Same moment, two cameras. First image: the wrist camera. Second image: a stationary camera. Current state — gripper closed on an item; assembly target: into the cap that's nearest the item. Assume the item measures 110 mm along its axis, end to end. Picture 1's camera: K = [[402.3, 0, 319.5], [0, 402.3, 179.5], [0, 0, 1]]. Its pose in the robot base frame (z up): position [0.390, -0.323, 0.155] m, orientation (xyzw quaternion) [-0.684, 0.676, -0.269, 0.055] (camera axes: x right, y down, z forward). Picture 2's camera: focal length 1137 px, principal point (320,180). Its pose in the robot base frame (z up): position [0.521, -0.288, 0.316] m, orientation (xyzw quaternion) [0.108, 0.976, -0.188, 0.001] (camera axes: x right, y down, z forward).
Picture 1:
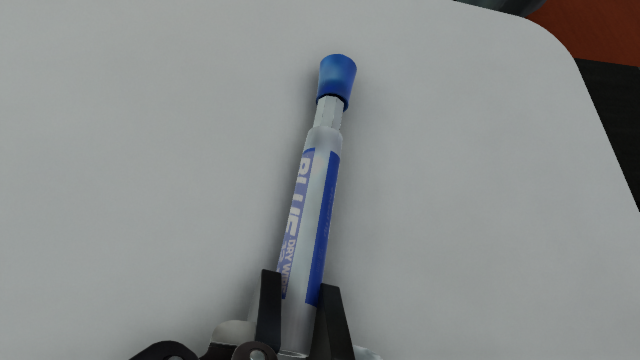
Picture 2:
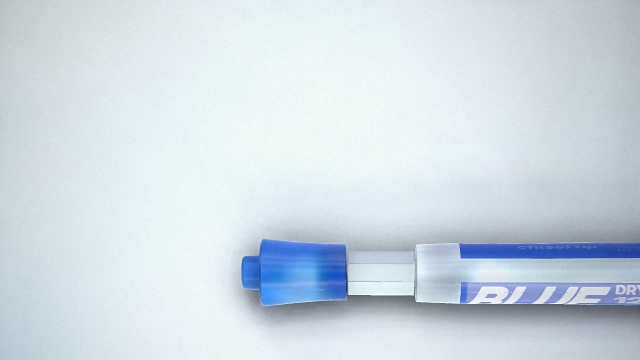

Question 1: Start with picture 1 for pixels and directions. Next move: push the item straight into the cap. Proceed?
Yes. It's lined up and straight, so push it straight in.
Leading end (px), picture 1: (331,104)
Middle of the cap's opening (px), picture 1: (332,103)
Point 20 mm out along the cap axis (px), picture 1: (326,137)
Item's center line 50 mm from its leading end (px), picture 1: (313,197)
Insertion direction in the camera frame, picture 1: [0.15, -0.86, 0.49]
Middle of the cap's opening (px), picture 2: (346,271)
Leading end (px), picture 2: (348,273)
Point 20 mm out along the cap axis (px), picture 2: (417,271)
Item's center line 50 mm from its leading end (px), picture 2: (527,273)
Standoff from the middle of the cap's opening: 1 mm
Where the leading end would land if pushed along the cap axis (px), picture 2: (346,273)
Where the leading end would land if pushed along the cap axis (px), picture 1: (331,103)

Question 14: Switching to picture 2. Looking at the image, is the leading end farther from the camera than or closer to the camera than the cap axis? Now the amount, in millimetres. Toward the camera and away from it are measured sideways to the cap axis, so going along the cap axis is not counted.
0 mm

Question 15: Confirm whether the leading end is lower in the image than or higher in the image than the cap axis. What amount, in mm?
0 mm
